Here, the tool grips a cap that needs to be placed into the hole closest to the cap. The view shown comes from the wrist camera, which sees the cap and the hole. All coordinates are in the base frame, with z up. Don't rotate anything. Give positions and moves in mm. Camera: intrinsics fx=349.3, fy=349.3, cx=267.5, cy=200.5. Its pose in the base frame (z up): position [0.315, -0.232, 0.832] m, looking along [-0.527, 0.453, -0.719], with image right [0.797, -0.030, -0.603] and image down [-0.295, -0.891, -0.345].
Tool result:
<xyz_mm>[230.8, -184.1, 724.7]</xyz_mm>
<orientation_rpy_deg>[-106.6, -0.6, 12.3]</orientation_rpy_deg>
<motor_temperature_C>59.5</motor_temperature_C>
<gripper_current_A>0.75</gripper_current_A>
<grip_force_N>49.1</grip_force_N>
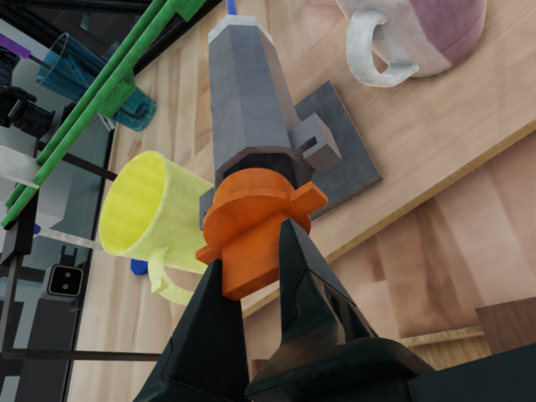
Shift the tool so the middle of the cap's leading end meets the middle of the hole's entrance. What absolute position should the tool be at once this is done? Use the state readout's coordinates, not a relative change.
[231.4, -174.8, 718.0]

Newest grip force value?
49.1 N
